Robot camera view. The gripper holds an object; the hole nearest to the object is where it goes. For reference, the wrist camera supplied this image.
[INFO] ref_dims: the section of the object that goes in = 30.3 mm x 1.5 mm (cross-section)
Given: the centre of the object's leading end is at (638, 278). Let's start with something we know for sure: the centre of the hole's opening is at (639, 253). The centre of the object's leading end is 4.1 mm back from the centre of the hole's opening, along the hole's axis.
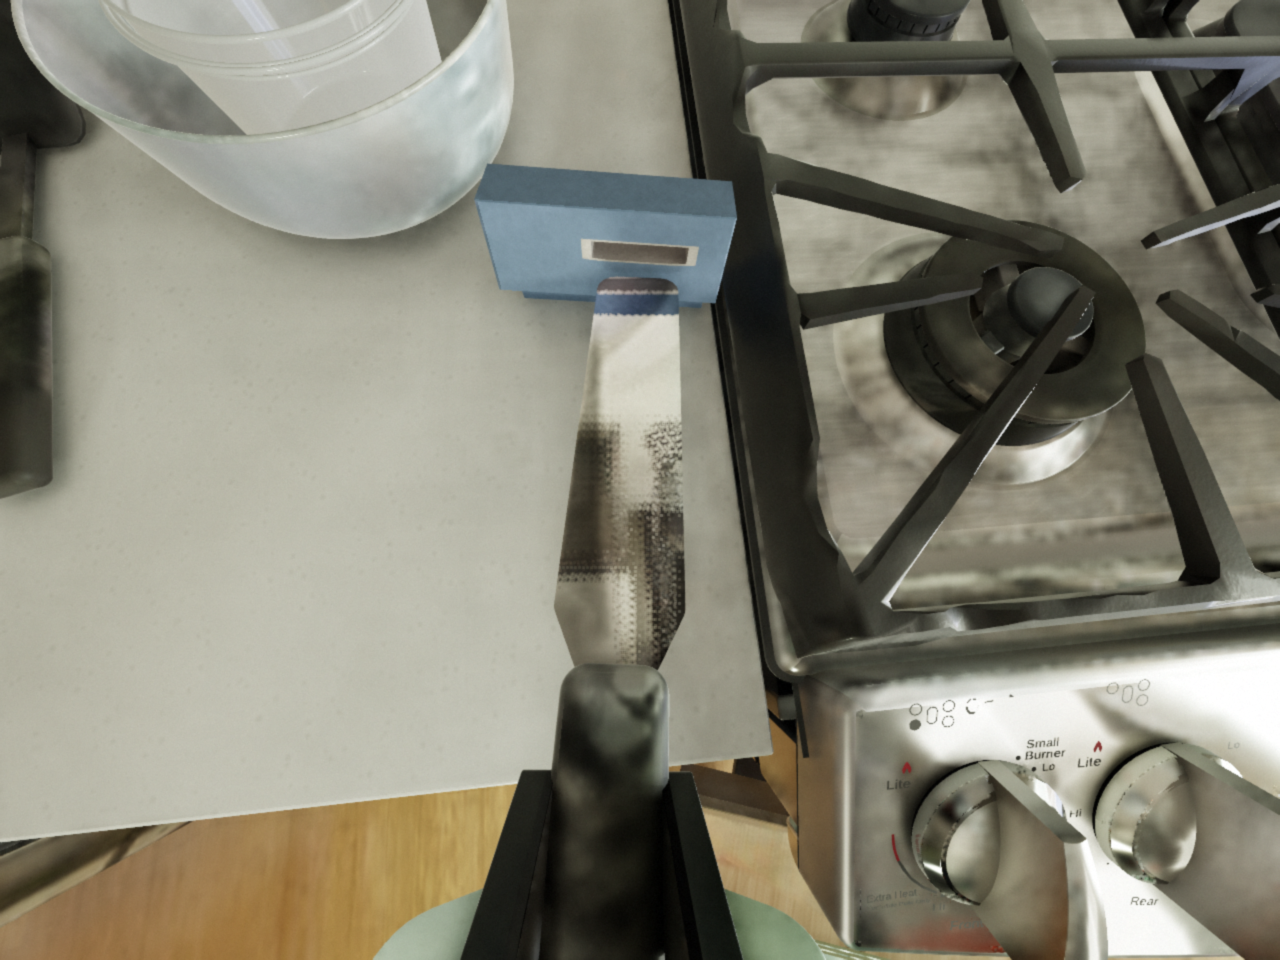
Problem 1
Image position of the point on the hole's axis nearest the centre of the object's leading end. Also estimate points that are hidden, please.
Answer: (639, 260)

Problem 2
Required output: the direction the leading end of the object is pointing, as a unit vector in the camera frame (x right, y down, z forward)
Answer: [0.04, -0.89, 0.45]

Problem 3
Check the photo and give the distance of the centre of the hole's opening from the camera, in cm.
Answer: 17.6 cm

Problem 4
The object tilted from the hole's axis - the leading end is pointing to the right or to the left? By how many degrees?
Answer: 0°

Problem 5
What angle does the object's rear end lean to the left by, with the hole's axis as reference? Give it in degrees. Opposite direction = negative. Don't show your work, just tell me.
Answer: 0

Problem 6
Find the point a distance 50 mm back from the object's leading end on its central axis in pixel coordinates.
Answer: (632, 382)

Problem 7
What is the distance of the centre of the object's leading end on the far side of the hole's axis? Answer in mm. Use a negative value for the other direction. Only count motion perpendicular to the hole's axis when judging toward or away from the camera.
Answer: 7.5

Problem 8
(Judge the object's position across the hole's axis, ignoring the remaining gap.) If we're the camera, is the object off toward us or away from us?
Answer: away from us

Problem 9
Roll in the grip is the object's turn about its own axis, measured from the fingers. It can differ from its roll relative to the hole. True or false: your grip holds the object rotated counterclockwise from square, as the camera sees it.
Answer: True

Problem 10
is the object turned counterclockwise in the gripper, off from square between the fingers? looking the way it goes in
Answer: yes

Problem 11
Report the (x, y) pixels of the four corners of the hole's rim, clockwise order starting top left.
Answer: (590, 241), (688, 247), (686, 264), (591, 258)

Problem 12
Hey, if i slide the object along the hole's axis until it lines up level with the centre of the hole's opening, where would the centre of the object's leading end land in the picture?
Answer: (638, 271)

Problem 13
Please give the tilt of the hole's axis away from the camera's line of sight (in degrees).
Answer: 34°

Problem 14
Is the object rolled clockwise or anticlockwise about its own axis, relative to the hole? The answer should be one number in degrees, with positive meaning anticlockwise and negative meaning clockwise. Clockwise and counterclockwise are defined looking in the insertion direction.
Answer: 2

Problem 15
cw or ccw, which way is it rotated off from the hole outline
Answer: ccw

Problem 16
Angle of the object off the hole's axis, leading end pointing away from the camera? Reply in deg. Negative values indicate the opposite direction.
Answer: -1

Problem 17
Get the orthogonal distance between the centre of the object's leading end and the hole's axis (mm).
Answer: 7.5 mm

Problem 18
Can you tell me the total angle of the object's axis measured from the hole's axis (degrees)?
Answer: 1°
